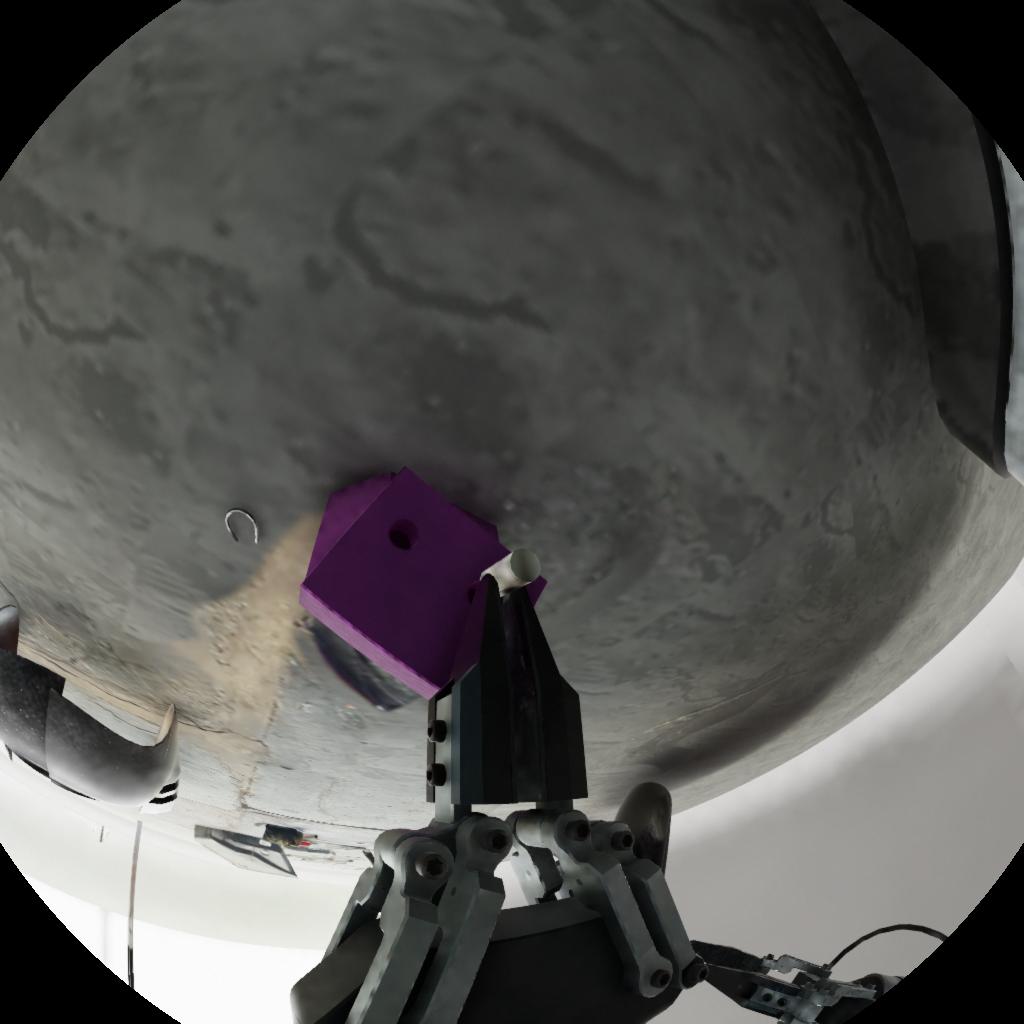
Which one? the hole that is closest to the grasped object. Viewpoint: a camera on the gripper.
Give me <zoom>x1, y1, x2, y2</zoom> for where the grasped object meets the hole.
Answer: <zoom>420, 510, 560, 650</zoom>
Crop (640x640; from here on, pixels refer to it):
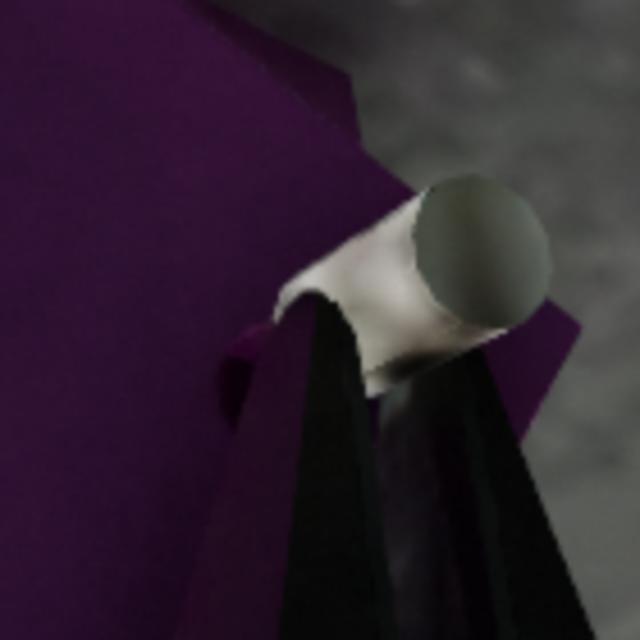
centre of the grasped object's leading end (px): (339, 333)
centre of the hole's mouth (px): (283, 391)
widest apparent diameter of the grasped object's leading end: 143 px
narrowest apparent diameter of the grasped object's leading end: 122 px
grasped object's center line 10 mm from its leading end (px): (416, 289)
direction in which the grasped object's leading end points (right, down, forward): [-0.49, 0.39, 0.78]
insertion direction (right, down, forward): [-0.47, 0.38, 0.80]
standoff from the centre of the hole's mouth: 0.0165 m
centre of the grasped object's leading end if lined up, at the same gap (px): (390, 336)
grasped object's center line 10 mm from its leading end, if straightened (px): (414, 292)
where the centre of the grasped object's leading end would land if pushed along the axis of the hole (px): (236, 387)
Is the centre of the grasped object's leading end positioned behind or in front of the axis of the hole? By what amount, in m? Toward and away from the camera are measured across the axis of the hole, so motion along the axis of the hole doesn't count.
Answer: 0.0032 m in front
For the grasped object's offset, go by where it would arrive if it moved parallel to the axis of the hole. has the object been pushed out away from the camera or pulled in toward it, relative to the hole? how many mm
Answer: pulled in toward the camera, 3.2 mm
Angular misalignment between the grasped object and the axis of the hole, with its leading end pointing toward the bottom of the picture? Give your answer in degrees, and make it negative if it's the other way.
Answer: 1
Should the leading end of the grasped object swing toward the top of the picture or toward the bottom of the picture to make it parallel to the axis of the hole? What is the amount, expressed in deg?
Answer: 1 degree up
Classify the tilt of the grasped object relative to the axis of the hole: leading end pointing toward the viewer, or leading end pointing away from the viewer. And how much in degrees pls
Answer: 1 degree toward
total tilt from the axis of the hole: 1 degree
